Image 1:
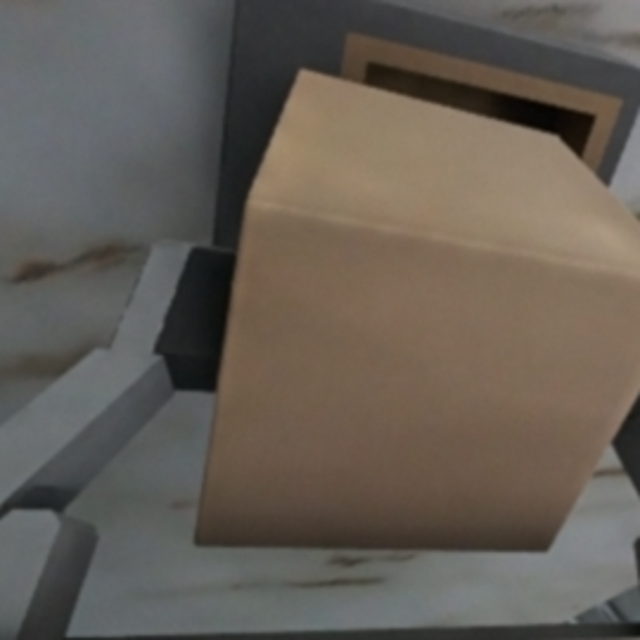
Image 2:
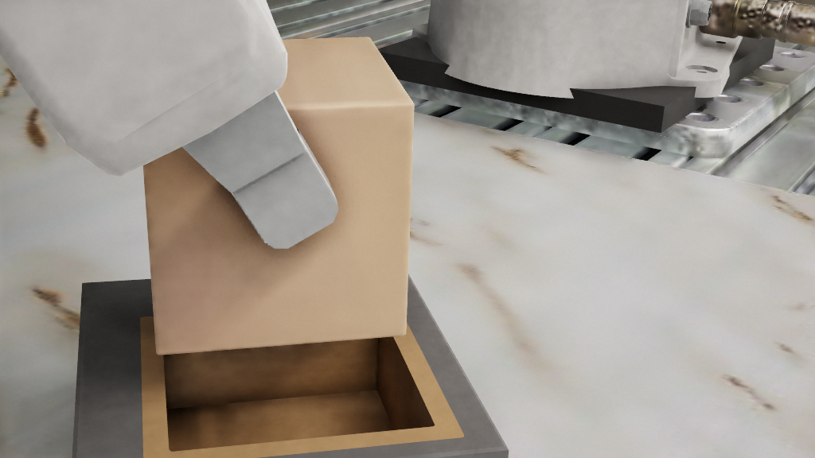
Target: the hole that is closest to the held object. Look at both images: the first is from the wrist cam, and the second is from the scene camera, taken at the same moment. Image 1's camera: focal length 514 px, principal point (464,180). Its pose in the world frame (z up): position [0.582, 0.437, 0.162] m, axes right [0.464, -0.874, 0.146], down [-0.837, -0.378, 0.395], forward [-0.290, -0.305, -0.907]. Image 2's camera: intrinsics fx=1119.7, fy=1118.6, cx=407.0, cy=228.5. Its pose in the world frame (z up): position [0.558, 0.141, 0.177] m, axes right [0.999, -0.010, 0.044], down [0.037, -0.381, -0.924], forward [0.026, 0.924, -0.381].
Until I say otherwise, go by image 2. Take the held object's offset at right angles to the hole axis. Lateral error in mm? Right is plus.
-3.6 mm

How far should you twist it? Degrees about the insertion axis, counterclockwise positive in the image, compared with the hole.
+2

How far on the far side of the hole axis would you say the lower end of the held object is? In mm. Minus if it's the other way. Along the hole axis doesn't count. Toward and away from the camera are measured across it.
15.4

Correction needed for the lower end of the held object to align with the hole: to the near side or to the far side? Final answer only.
near side

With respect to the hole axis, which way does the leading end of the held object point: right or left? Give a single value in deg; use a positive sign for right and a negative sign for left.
1

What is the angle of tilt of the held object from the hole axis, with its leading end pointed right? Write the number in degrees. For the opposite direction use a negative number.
1

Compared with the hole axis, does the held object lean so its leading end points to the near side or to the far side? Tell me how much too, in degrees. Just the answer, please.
far side, 1°
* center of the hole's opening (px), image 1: (458,196)
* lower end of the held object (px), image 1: (404,218)
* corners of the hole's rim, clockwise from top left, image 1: (367,60), (598,114), (530,300), (327,273)
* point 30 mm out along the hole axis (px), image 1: (476,252)
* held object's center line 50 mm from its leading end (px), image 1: (421,371)
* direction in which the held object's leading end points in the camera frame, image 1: [-0.16, -0.42, 0.89]
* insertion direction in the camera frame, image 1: [-0.15, -0.39, 0.91]
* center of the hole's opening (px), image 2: (287,371)
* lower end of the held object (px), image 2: (273,289)
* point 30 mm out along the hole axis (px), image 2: (287,265)
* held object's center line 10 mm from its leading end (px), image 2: (272,255)
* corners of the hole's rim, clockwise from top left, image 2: (159,324), (380,309), (436,426), (169,451)
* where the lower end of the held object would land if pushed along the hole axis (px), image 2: (273,343)
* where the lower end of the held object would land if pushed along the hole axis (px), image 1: (402,191)
